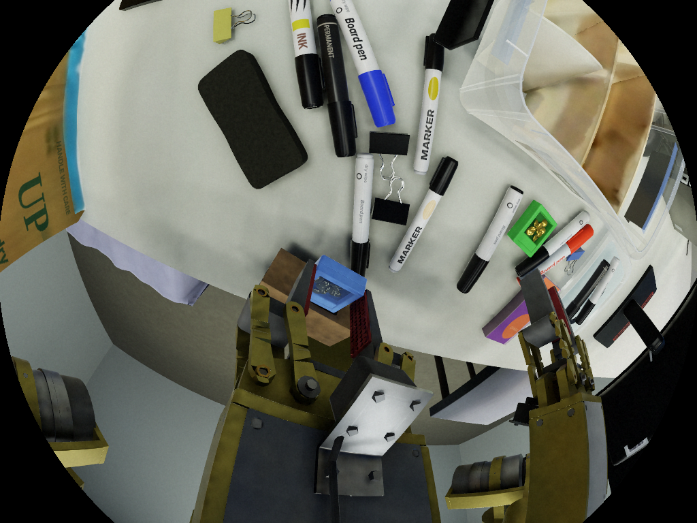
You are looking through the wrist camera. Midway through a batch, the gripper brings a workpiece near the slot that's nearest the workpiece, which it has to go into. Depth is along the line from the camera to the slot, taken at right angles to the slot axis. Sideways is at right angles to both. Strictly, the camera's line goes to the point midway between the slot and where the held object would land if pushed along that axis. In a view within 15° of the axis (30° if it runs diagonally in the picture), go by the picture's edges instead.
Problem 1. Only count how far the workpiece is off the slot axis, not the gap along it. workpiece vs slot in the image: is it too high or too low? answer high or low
high
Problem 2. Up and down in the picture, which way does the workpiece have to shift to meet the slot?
Down
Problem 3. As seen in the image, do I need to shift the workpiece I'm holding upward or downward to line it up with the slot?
downward
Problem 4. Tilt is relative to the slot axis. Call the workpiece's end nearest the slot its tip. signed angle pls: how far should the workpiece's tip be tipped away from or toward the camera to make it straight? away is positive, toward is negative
-8°
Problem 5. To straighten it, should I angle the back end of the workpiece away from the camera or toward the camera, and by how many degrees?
Away from the camera, 8 degrees
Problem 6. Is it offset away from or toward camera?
Toward
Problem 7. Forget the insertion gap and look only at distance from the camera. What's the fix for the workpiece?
Move it away from the camera.
